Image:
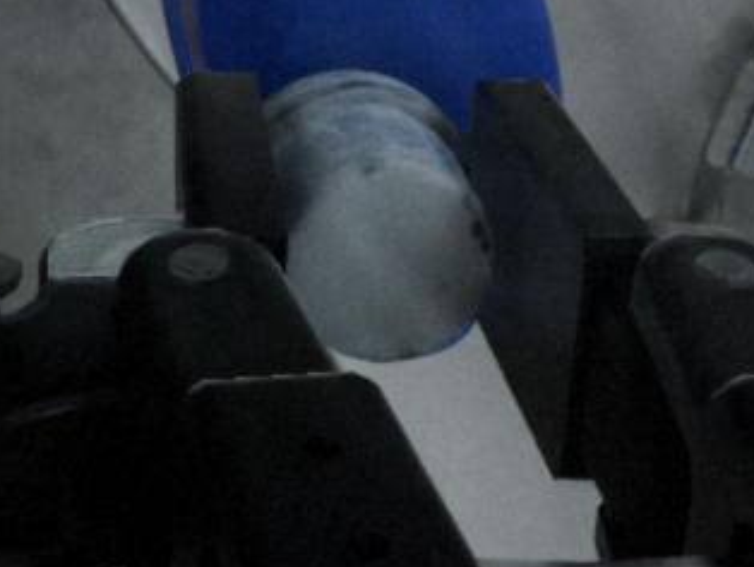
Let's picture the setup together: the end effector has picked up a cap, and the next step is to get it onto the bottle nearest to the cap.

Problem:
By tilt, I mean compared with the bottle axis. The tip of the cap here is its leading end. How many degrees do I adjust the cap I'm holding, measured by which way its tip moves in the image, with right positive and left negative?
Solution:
4°

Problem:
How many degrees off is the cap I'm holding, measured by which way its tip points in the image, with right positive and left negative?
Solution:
-4°

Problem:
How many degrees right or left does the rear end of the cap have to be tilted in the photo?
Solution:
4° left.

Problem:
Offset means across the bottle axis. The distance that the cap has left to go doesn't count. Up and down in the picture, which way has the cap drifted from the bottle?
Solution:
Down

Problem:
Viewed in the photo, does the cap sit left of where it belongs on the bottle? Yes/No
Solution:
Yes

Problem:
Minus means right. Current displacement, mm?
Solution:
7.5 mm
